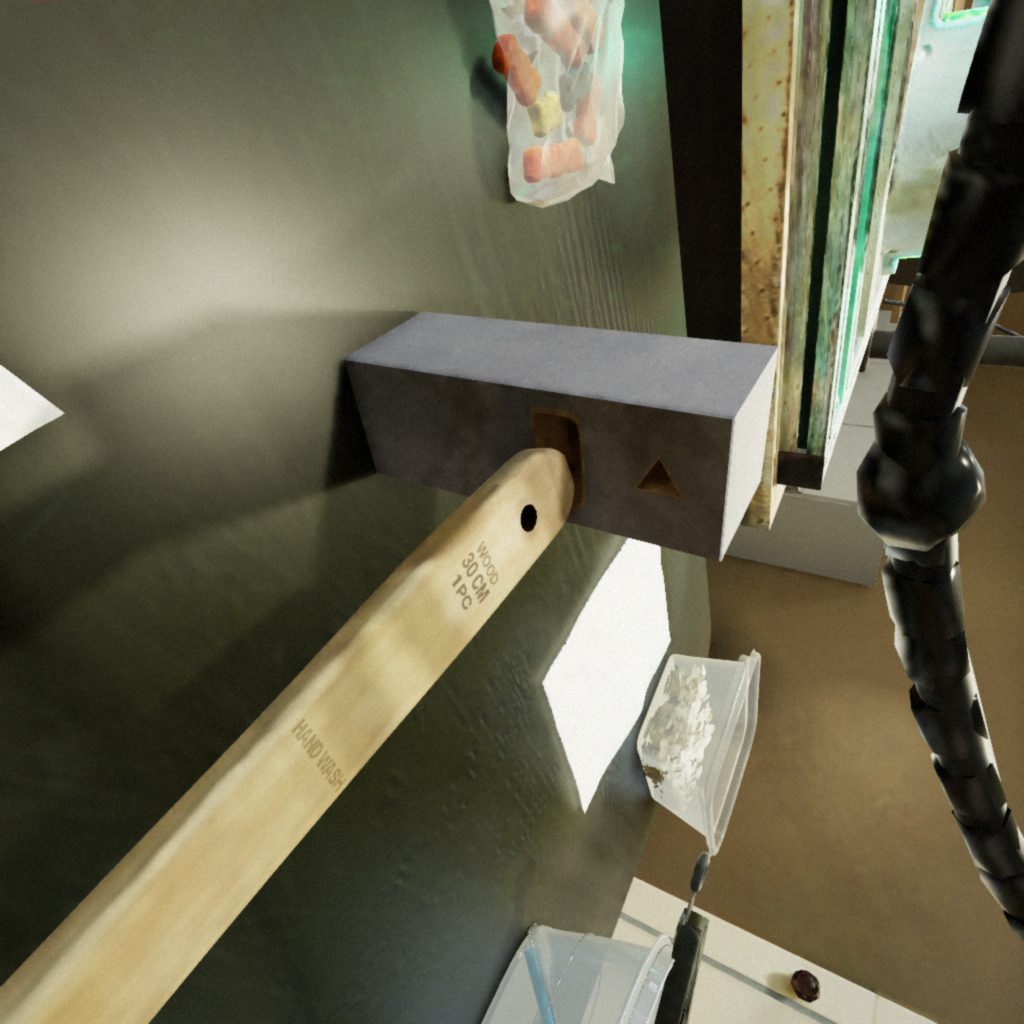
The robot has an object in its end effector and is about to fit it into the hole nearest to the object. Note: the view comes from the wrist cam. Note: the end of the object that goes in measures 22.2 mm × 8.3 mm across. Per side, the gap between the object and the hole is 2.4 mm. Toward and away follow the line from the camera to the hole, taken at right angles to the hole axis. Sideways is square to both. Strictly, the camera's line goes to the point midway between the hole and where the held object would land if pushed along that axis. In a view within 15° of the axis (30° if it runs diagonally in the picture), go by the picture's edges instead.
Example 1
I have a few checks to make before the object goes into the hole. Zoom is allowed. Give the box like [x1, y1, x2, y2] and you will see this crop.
[350, 340, 740, 730]
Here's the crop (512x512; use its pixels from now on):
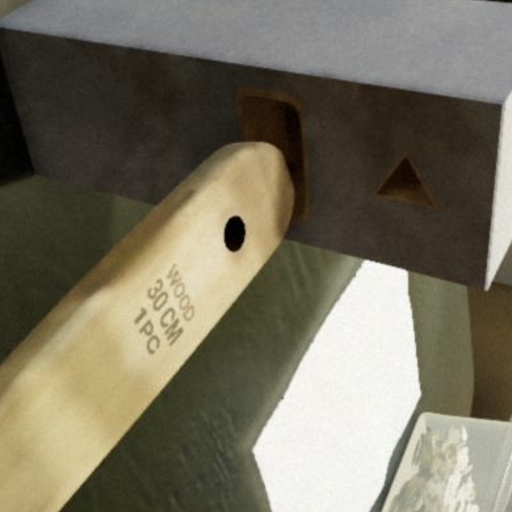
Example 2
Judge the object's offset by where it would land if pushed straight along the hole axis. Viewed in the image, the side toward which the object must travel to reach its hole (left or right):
Left
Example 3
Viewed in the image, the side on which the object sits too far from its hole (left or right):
Right
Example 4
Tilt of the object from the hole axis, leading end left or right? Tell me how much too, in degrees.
1° left
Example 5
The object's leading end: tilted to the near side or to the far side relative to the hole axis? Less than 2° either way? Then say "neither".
neither
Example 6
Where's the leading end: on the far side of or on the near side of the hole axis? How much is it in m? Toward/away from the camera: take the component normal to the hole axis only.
0.0027 m to the near side
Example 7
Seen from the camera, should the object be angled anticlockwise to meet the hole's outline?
No
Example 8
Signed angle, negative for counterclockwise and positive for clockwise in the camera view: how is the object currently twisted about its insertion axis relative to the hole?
-13°
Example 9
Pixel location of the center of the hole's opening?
(274, 158)
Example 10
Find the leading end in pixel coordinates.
(274, 168)
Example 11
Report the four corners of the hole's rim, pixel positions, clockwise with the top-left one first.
(239, 93), (299, 104), (307, 219), (251, 205)
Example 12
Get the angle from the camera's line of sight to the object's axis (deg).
44
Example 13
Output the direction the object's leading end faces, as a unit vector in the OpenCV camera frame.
[0.50, -0.57, 0.65]
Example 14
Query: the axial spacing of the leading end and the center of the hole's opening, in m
0.0051
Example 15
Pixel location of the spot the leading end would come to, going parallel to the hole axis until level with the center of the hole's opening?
(286, 155)
